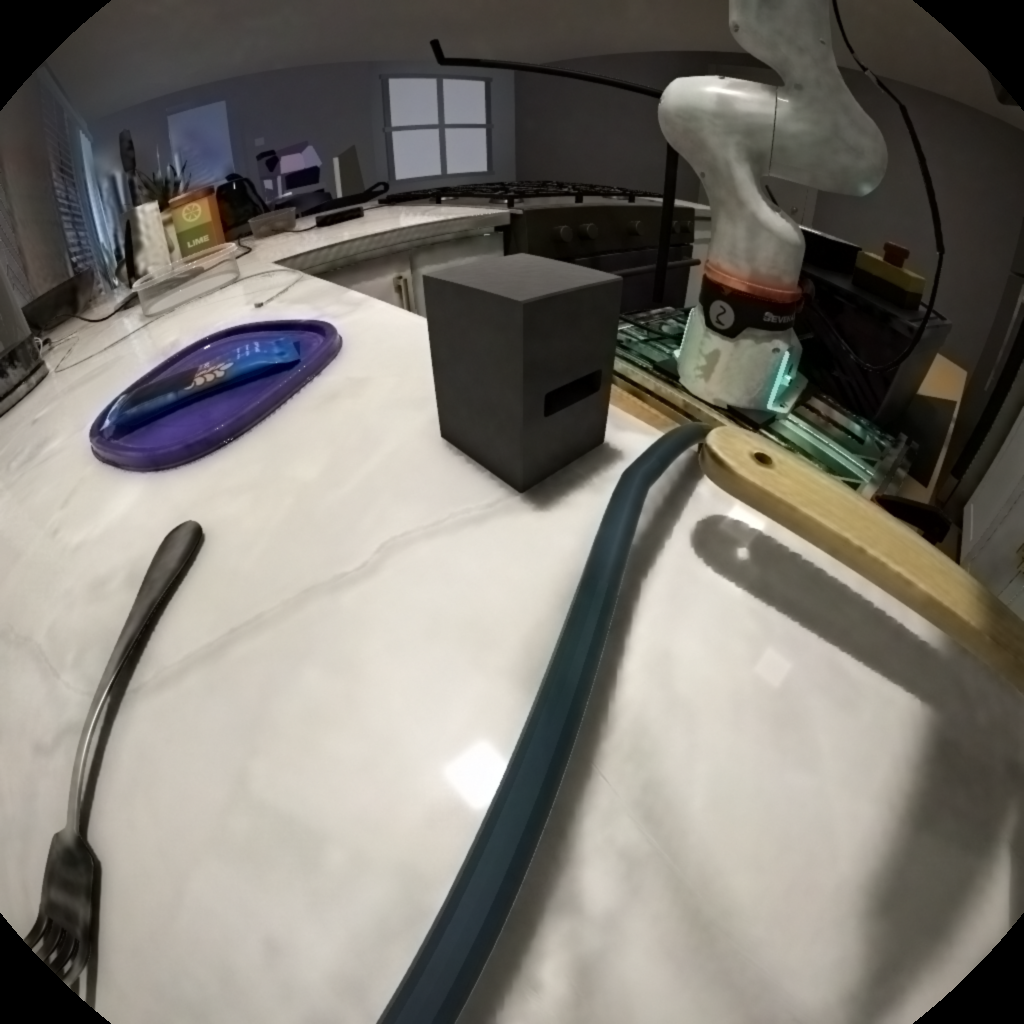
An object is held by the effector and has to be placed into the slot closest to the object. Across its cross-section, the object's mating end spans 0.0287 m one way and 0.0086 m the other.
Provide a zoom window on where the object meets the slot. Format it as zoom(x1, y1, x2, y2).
zoom(380, 190, 1000, 810)
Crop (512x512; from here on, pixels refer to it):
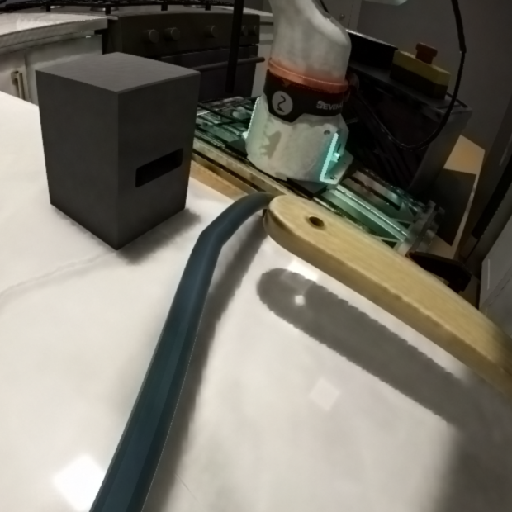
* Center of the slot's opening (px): [160, 166]
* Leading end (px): [269, 207]
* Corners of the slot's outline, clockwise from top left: [136, 168], [183, 147], [181, 165], [135, 189]
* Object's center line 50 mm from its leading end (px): [384, 275]
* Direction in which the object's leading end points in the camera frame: [-0.72, -0.50, 0.48]
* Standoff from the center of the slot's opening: 4.64 cm
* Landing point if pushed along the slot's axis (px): [174, 159]
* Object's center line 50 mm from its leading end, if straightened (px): [385, 277]

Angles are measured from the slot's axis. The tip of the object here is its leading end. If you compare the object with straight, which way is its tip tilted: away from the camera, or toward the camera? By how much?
Toward the camera, 4.4 degrees

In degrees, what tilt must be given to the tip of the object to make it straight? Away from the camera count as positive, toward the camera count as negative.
+4.4°

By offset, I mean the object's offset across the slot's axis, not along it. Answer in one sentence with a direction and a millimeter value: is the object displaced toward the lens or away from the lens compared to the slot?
It is displaced 7.5 mm away from the lens.

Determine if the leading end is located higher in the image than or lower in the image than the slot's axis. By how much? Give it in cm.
Higher, 0.56 cm

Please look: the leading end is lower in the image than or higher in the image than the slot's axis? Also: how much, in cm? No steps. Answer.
Higher, 0.56 cm

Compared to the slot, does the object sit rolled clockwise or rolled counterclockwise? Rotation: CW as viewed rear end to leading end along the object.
Clockwise
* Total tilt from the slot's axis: 4.4°
